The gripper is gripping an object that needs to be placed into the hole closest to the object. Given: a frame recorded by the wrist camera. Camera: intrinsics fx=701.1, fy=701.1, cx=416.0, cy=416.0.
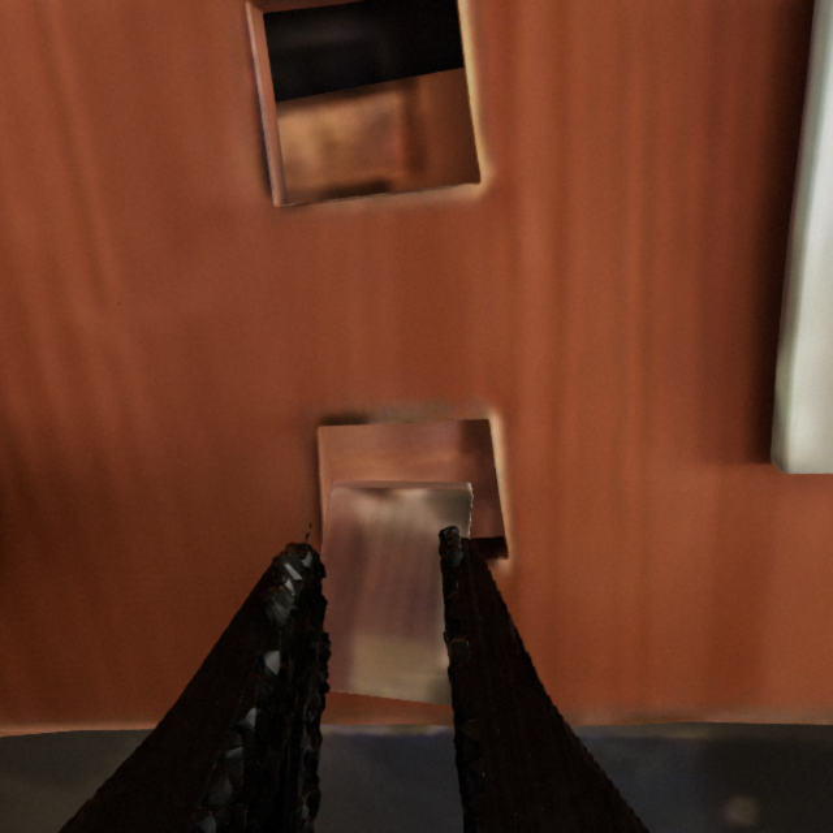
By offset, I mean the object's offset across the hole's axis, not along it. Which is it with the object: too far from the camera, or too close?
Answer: Too far from the camera, 1 mm.
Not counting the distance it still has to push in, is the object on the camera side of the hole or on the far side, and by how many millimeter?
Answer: On the far side, 1 mm.
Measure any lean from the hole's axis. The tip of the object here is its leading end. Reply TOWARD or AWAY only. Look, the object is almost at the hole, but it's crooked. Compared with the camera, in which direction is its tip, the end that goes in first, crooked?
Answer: AWAY
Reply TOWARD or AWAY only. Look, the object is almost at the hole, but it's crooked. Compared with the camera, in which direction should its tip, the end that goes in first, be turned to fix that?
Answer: TOWARD
